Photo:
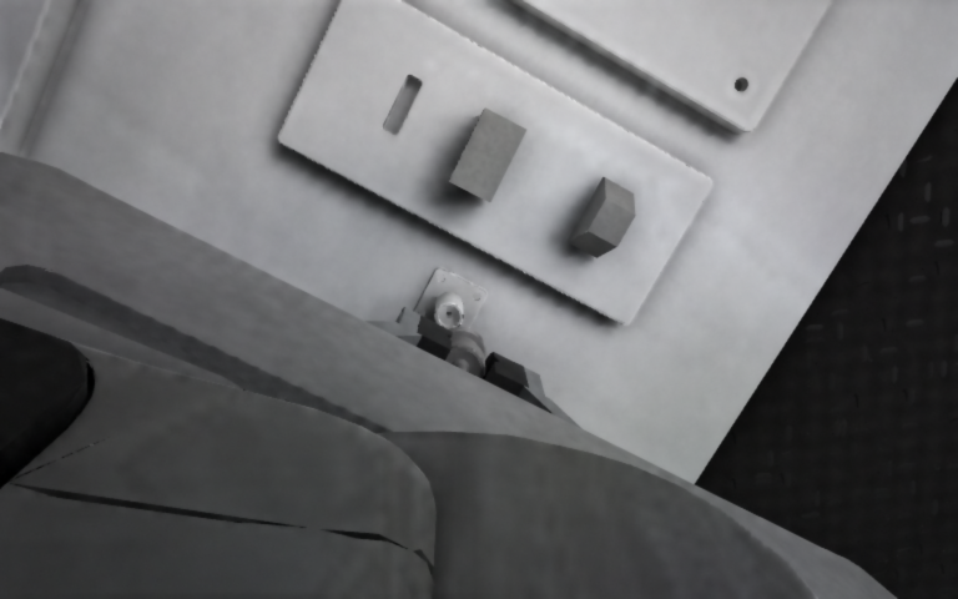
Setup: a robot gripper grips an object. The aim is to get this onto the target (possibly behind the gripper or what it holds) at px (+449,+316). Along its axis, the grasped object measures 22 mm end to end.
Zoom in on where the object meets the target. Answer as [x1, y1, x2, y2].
[410, 280, 580, 450]
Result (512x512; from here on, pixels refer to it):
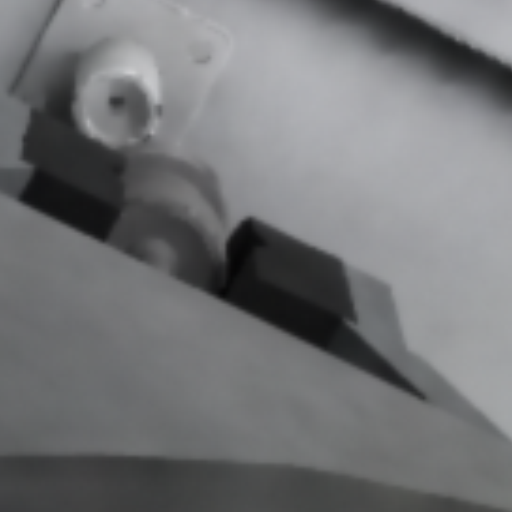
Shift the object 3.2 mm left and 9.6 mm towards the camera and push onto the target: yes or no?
No. Tilt the object's back end 4° towards the camera, pivoting on its leading end. Then make that move, and slide it straight on.
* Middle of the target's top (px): [116, 111]
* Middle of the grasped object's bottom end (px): [150, 212]
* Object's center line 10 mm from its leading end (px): [150, 251]
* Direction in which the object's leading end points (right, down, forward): [-0.02, -0.27, 0.96]
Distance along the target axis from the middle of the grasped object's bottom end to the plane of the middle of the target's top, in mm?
Unclear when looking along the axis: roughly 0 to 9 mm. A look from the side would help.
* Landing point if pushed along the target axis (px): [150, 208]
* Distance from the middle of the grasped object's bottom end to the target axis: 10.1 mm
